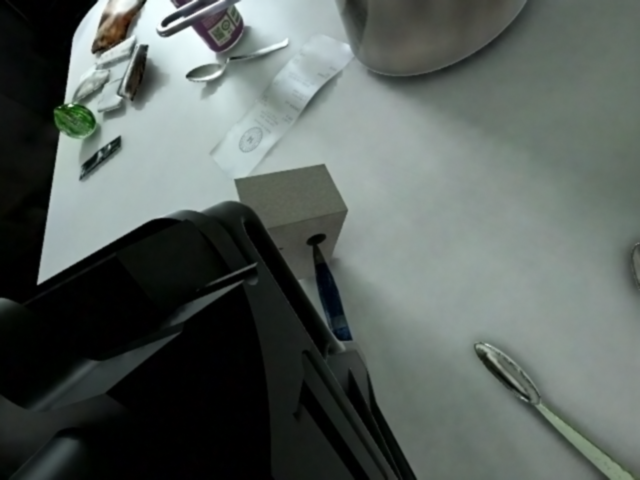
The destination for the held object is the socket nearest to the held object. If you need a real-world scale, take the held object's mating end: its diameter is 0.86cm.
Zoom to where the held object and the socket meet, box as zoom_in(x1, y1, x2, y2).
zoom_in(250, 200, 350, 300)
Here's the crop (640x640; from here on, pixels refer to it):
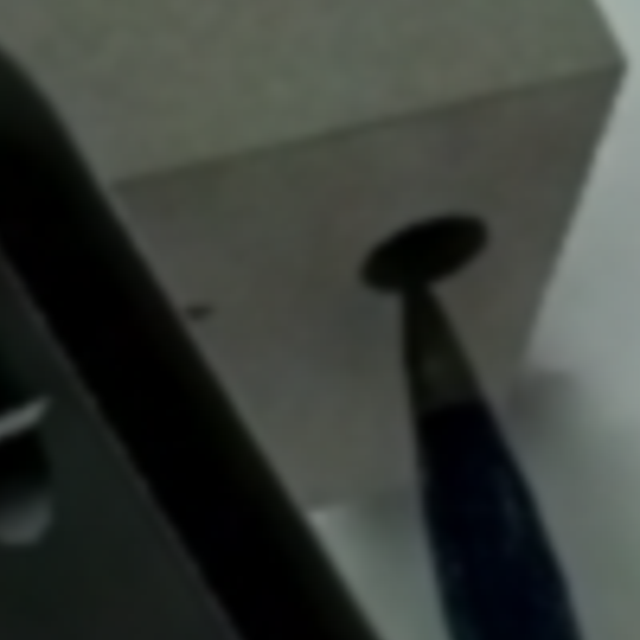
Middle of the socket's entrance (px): (424, 254)
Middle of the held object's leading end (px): (412, 279)
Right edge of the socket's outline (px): (487, 228)
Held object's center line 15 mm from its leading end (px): (454, 424)
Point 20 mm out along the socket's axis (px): (502, 441)
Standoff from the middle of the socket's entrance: 0.2 mm
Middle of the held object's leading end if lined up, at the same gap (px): (425, 256)
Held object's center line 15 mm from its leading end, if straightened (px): (467, 415)

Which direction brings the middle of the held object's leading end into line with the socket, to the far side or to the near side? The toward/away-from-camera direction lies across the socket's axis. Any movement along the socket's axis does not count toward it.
Near side

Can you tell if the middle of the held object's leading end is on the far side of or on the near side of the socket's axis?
Far side

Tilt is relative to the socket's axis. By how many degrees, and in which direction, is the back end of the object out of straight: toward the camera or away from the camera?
4°, away from the camera

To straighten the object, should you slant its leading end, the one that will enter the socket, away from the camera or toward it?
away

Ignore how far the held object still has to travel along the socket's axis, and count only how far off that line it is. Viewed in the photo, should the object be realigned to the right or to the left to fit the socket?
Right

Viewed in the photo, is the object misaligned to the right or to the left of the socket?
Left

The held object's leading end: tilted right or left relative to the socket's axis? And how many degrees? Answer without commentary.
6 degrees right

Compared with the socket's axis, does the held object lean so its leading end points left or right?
Right
